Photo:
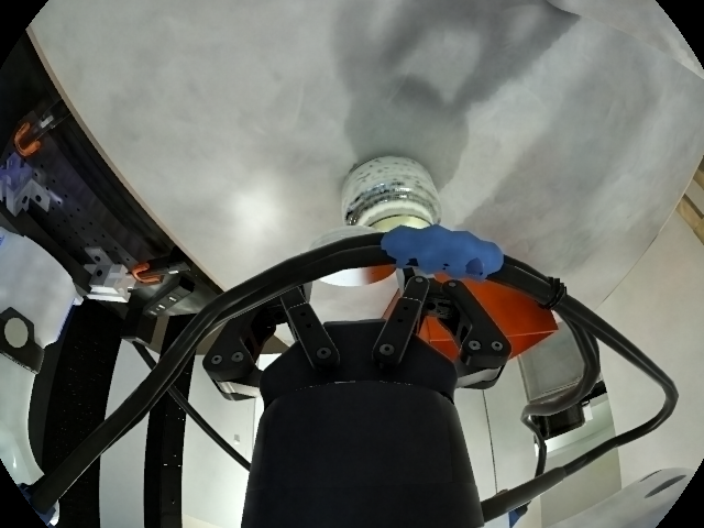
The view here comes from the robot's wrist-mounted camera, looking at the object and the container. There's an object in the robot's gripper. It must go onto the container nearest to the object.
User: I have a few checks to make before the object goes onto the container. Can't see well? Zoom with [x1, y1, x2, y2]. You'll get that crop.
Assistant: [210, 120, 490, 400]
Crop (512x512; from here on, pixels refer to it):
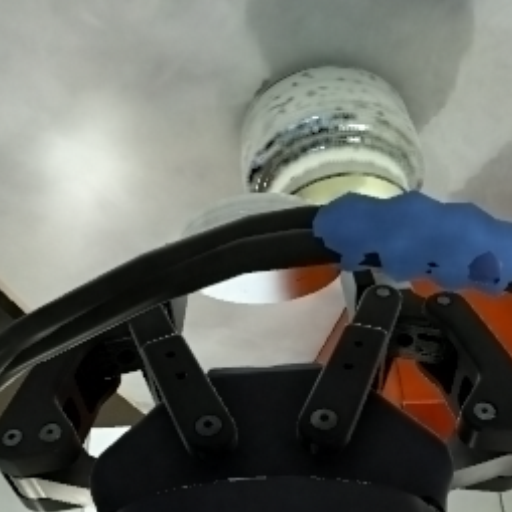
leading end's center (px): (261, 240)
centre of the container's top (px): (344, 227)
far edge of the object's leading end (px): (270, 277)
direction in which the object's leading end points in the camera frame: [-0.04, -0.87, 0.49]
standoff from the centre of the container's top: 5 mm

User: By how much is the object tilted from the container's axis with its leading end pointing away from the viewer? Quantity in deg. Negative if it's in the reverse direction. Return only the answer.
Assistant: -8

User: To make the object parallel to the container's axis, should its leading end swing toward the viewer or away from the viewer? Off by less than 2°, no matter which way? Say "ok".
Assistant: away

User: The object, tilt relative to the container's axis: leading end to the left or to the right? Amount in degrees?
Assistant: 1° right

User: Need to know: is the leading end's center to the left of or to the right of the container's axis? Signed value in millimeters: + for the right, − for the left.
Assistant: -33

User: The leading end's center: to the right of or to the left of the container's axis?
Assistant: left
